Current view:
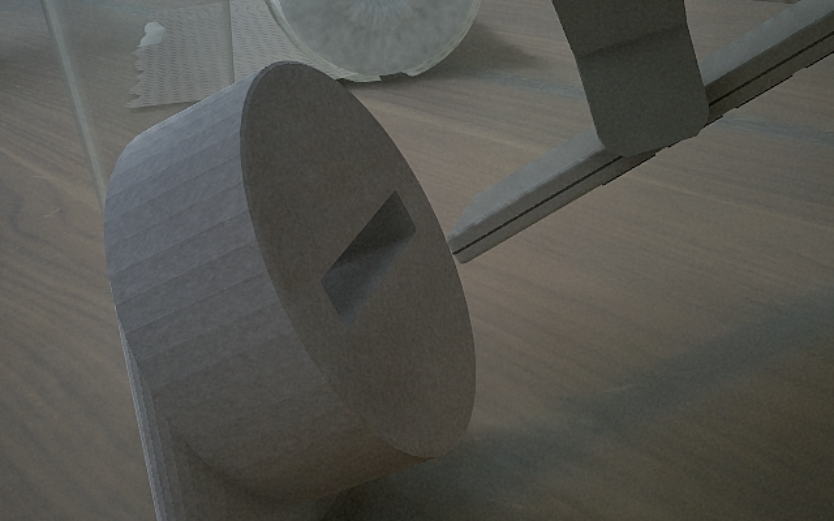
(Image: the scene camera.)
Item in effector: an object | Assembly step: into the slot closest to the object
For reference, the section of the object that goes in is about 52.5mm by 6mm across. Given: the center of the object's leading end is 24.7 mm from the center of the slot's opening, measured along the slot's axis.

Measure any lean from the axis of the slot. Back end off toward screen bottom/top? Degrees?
Toward screen top, 6°
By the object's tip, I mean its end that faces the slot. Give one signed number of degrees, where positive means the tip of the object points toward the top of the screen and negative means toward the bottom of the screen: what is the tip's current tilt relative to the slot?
-6
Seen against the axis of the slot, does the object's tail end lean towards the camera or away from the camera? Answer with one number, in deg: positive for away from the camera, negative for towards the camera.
7
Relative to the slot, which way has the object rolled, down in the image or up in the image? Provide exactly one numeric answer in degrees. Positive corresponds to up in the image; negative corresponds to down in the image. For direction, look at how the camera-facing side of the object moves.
6
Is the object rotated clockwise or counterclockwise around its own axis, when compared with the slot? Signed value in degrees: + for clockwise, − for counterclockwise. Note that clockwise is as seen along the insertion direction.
6
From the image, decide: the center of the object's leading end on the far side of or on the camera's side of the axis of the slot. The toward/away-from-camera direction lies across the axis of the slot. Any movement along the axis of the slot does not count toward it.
Camera's side
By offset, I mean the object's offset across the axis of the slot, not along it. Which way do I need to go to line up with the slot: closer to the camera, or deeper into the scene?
Deeper into the scene.
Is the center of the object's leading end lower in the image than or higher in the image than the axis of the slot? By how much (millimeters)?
Lower, 3.1 mm
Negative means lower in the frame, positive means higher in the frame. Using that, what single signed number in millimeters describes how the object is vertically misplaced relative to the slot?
-3.1 mm
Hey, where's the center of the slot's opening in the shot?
(373, 252)
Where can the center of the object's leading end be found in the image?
(464, 229)
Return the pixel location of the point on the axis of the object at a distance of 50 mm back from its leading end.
(686, 101)
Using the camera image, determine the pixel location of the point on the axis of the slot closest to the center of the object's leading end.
(472, 209)
